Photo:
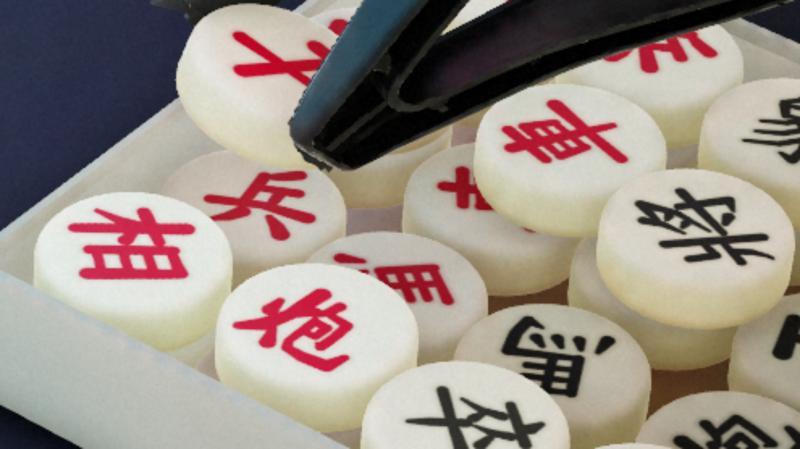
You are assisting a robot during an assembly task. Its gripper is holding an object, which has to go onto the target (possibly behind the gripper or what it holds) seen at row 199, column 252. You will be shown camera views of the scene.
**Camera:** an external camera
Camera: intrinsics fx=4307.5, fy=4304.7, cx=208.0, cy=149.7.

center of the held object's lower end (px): (264, 111)
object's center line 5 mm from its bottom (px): (276, 83)
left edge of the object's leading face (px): (172, 83)
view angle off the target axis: 53°
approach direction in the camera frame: [-0.04, 0.80, 0.60]
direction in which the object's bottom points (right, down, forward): [-0.32, 0.74, 0.58]
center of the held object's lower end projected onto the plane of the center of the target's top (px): (257, 210)
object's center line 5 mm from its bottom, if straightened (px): (265, 81)

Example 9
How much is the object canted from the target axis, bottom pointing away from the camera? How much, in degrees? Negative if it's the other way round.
0

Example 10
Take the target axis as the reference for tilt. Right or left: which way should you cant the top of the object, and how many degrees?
Left, 16 degrees

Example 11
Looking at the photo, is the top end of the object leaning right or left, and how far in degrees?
Right, 16°

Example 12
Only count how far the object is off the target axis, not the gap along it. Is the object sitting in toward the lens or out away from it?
in

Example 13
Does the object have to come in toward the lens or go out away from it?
out
